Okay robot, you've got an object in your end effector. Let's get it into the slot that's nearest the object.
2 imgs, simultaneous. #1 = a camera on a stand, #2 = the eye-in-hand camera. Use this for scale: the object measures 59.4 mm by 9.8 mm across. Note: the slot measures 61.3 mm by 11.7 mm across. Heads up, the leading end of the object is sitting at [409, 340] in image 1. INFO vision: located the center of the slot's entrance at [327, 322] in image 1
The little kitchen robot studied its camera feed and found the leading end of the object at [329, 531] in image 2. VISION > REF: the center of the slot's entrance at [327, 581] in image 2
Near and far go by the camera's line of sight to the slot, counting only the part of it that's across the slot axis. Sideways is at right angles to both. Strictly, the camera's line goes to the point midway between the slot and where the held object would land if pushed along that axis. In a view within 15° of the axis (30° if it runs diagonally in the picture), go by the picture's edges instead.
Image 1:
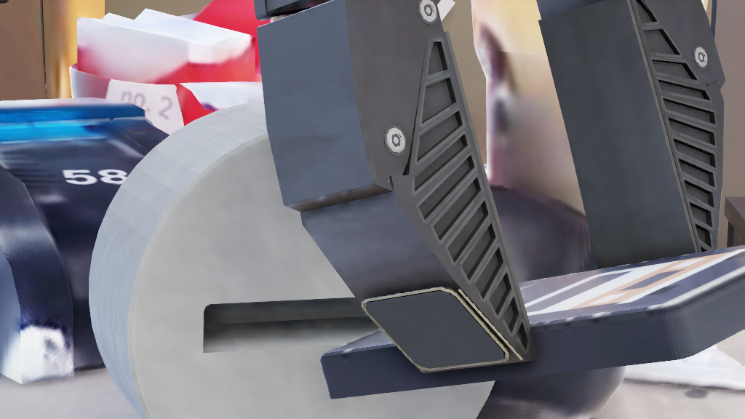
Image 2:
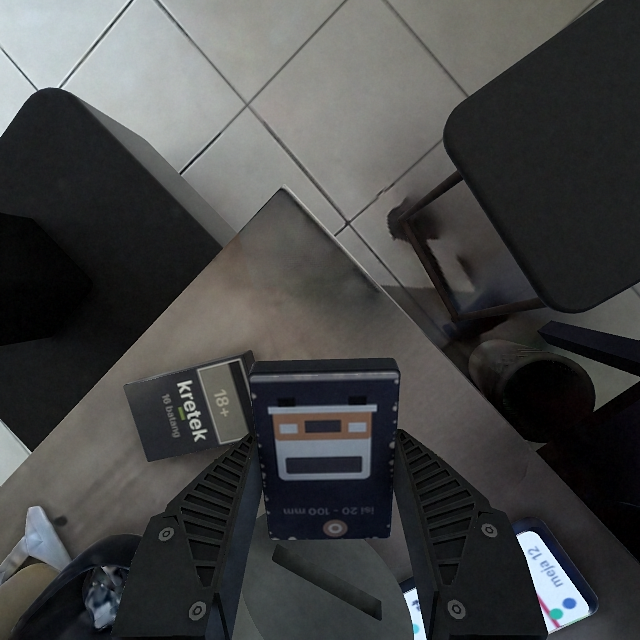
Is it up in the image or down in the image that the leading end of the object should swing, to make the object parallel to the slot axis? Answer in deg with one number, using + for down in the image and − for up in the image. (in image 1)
-16
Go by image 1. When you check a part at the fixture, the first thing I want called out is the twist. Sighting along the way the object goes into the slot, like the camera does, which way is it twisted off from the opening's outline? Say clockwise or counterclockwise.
counterclockwise
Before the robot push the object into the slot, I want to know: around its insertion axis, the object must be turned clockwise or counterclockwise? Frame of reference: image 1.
Clockwise
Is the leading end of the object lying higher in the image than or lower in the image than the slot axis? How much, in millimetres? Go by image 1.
Higher, 0.7 mm
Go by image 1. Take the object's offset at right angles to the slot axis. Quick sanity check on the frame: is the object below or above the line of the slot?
Above
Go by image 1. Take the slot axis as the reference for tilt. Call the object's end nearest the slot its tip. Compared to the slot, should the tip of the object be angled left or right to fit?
Right.
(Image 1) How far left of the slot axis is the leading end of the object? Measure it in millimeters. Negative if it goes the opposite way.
-10.9
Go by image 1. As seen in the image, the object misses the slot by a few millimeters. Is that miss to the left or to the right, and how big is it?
To the right, 10.9 mm
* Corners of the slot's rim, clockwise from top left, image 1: [203, 304], [446, 292], [444, 338], [203, 353]
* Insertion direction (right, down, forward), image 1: [-0.35, -0.16, 0.92]
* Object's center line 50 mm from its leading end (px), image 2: [326, 453]
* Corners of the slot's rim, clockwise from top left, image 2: [276, 543], [381, 601], [382, 622], [270, 560]
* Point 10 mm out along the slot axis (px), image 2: [335, 565]
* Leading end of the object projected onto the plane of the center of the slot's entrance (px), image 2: [307, 572]
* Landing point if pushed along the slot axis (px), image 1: [370, 315]
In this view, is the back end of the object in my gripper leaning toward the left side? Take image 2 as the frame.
Yes
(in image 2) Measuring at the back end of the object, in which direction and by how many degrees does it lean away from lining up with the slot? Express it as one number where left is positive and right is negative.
+19°
